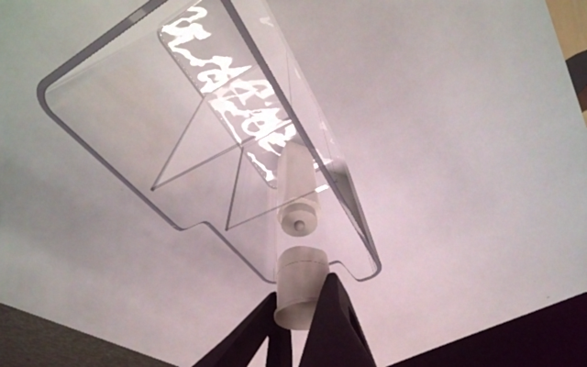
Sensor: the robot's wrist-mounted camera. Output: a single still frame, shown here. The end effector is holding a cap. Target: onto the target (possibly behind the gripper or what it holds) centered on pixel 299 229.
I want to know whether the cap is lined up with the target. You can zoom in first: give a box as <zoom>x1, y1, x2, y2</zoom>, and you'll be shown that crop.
<zoom>220, 190, 370, 340</zoom>
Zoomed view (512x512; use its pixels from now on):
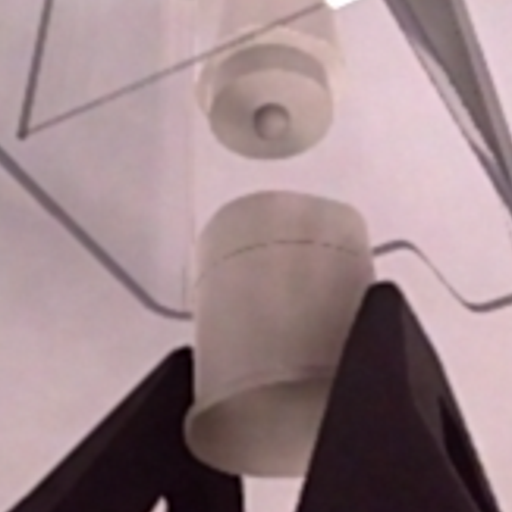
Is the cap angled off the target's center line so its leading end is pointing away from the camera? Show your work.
Leading end at [280, 241]
20 mm back along its center line: [293, 382]
If it were straight, that would be at [290, 373]
The difference has a component of 9.6 px away from the camera
At about 4.65 px/mm, that's 9.6 / 4.65 = 2.1 mm
Its rear end leans asin(2.1 / 20) = 6° that way, so its leading end points toward the camera
So: no
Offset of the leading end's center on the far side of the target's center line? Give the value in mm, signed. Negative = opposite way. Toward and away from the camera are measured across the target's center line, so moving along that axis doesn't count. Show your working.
Leading end at [280, 241], target at [272, 134]
Gap along the axis ≈ 17.8 mm
Pushed straight on, it lands at [272, 147]
Its miss has a component of 13.1 px away from the camera
Scale that way ≈ 4.7 px/mm
Offset = 13.1 / 4.7 = 2.8 mm
So: 2.8
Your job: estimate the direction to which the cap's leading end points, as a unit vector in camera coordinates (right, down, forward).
[-0.06, -0.67, 0.74]
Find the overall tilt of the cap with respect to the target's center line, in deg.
6 degrees
